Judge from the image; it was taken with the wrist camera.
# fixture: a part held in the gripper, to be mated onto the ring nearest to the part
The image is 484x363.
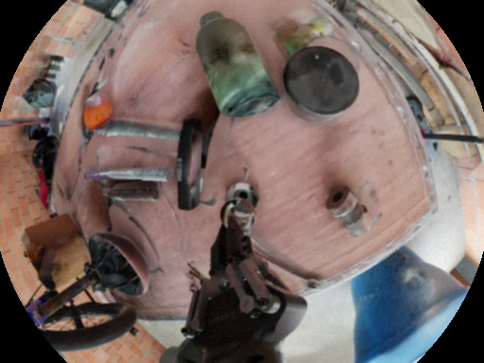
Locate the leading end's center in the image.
(239,214)
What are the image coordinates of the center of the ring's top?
(241,200)
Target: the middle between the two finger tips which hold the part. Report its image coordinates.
(227,219)
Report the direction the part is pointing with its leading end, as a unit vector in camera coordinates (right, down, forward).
[0.27, -0.10, 0.96]
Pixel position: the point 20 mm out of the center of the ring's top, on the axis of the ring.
(235,206)
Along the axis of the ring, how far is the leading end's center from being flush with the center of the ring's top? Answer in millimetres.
Hard to tell at this size: about 0 to 16 mm. A closer look would help.
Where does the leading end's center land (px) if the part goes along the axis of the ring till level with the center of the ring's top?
(241,212)
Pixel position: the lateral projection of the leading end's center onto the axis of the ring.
(239,202)
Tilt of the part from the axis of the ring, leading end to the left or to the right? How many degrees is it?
1° right
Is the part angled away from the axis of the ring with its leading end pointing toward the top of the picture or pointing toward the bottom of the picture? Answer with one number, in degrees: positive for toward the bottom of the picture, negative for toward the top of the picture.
5
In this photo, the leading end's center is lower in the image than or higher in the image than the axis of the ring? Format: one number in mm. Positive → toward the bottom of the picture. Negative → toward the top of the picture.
14.1
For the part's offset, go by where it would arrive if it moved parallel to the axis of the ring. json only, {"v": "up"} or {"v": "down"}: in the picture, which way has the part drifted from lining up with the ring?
{"v": "down"}
